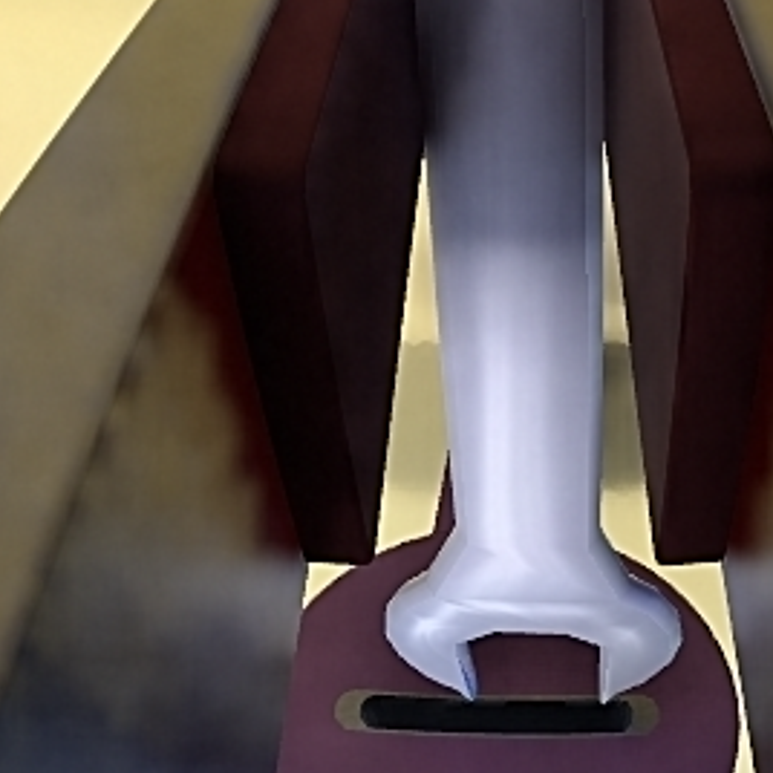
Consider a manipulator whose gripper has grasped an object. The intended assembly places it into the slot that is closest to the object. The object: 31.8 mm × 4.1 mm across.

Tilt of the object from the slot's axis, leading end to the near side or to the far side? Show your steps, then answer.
Leading end at (536, 694)
50 mm back along its center line: (529, 458)
If it were straight, that would be at (528, 509)
The difference has a component of 52.0 px to the far side
At about 9.58 px/mm, that's 52.0 / 9.58 = 5.4 mm
Its rear end leans asin(5.4 / 50) = 6° that way, so its leading end points to the near side
Answer: near side
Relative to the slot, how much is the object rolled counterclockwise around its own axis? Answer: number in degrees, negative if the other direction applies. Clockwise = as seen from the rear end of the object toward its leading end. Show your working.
Across its leading end, its midline runs from (466, 690) to (606, 695)
Matched to the slot, that would run from (466, 693) to (606, 693)
So it's rolled about 3° clockwise
Answer: -3
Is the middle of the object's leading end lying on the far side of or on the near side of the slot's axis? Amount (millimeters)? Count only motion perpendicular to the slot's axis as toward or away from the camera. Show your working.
Leading end at (536, 694), slot at (496, 716)
Gap along the axis ≈ 3.5 mm
Pushed straight in, it lands at (536, 702)
Its miss has a component of 10.6 px to the far side
Scale that way ≈ 7.11 px/mm
Offset = 10.6 / 7.11 = 1.5 mm
Answer: far side, 1.5 mm
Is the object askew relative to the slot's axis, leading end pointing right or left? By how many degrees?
left, 1°
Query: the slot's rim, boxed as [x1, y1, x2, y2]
[359, 695, 633, 734]
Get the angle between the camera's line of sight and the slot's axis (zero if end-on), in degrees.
18°
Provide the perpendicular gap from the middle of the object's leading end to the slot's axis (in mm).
5.2 mm
